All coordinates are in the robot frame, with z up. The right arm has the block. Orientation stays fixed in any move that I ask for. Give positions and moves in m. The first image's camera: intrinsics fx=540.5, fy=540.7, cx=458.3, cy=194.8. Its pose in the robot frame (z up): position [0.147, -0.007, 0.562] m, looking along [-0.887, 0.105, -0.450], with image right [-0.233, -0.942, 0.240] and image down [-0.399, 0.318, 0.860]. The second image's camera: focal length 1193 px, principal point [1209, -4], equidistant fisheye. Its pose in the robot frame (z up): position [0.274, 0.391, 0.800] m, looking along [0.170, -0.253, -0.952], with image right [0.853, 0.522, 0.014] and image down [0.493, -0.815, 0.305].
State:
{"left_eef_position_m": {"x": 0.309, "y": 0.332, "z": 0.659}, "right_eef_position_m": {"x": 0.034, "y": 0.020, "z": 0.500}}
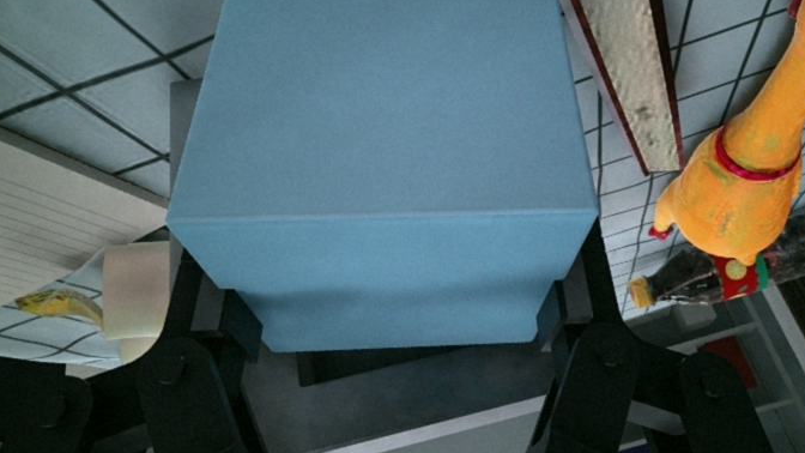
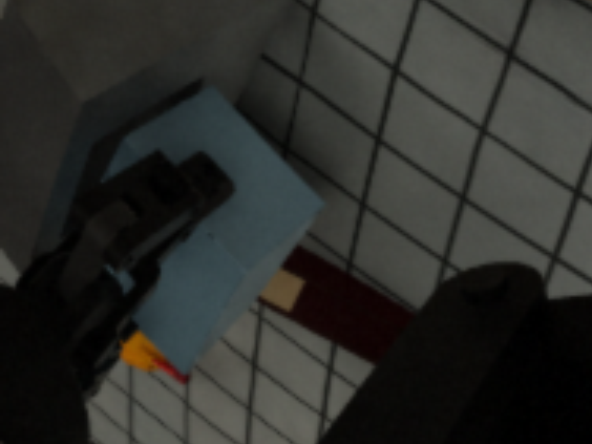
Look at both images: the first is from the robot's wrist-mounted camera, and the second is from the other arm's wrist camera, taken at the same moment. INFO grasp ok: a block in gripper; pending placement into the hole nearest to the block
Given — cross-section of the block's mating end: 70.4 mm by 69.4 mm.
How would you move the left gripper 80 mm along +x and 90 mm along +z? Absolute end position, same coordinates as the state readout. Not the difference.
{"x": 0.389, "y": 0.332, "z": 0.749}
